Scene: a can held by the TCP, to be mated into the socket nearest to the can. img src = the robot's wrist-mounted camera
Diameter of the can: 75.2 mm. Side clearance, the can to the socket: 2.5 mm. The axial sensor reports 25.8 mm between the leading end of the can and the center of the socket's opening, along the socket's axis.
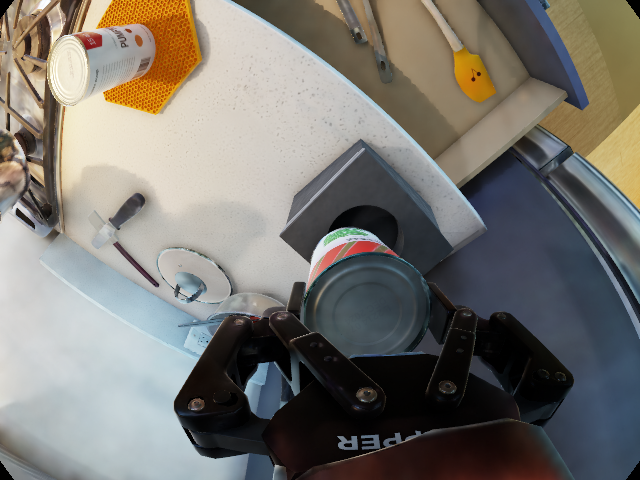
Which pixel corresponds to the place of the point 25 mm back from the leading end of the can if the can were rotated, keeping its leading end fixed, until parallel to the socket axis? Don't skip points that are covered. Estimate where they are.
(350, 278)
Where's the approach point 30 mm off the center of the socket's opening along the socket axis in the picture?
(368, 255)
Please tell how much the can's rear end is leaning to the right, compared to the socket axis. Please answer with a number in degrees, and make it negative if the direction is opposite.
5
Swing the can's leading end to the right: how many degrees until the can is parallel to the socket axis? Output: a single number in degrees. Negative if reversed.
5
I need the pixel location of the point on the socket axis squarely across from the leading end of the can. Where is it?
(367, 253)
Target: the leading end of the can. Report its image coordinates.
(349, 266)
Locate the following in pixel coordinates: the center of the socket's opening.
(365, 243)
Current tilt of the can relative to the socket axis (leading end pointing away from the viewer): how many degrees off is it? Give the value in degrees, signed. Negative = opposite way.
10
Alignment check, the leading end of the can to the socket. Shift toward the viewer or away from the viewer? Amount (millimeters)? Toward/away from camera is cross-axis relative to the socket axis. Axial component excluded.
10.2 mm toward
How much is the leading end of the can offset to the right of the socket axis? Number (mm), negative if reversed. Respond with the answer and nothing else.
-18.2
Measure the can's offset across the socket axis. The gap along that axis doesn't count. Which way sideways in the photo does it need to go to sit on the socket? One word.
right
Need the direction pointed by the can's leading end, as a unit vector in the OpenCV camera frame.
[0.01, -0.17, 0.99]
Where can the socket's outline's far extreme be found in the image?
(369, 277)
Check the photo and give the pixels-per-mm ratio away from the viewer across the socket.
0.9
